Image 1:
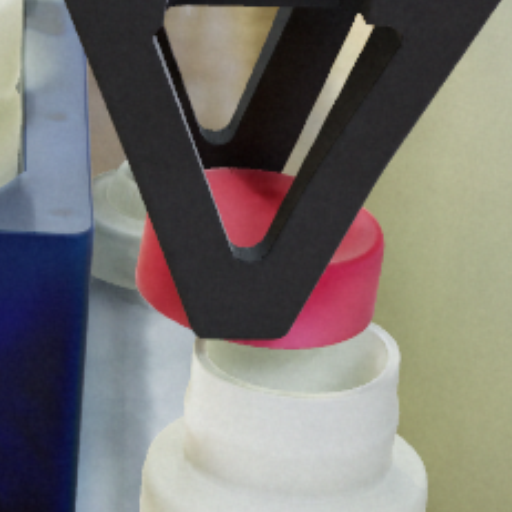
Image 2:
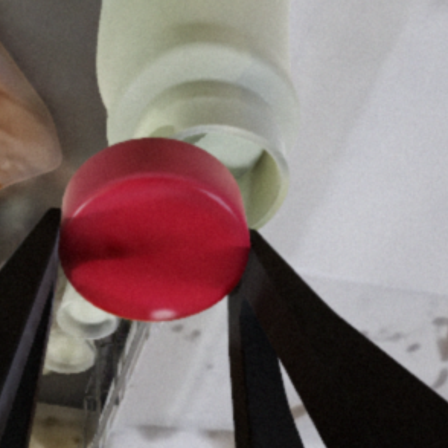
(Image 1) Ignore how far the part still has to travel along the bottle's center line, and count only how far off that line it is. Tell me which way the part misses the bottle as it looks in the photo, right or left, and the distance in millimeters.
Left, 7.4 millimeters
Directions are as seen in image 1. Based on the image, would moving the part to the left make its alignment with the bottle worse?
Yes
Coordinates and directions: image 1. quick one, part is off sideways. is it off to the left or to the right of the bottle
to the left
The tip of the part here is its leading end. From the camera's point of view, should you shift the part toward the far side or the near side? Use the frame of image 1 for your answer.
The near side
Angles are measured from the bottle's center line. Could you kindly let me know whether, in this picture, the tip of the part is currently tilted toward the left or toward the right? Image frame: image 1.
The tip is tilted toward the left.
